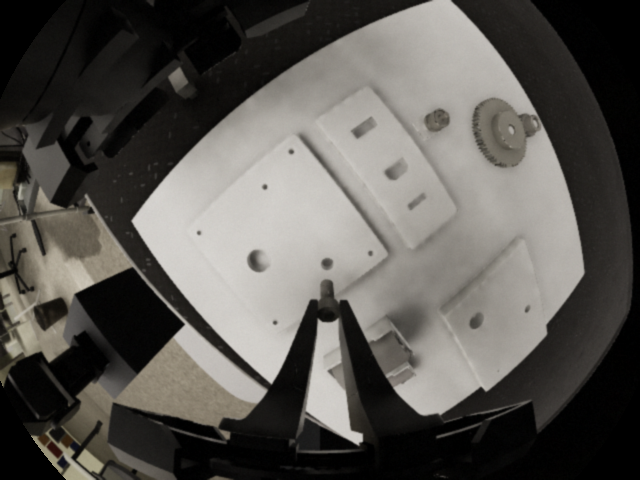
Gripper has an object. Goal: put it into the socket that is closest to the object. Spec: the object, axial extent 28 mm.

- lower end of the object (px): (326,283)
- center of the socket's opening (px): (327,264)
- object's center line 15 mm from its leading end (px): (327,299)
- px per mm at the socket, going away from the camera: 1.3
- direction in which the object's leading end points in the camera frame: [-0.01, -0.45, 0.89]
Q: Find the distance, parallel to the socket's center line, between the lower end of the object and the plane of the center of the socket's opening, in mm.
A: Can't tell exactly at this size: probably 6 to 24 mm. A closer look would settle it.
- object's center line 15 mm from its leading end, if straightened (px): (327,293)
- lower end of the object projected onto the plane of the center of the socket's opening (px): (325,274)
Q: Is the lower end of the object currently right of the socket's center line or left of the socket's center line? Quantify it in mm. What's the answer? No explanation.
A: 1.8 mm left
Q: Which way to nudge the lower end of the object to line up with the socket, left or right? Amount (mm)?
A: 1.8 mm right
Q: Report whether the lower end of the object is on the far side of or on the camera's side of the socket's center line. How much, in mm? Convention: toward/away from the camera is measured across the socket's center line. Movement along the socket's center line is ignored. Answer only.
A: 7.2 mm to the far side
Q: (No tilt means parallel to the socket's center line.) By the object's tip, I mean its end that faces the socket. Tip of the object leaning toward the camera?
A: Yes
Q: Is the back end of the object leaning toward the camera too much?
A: No
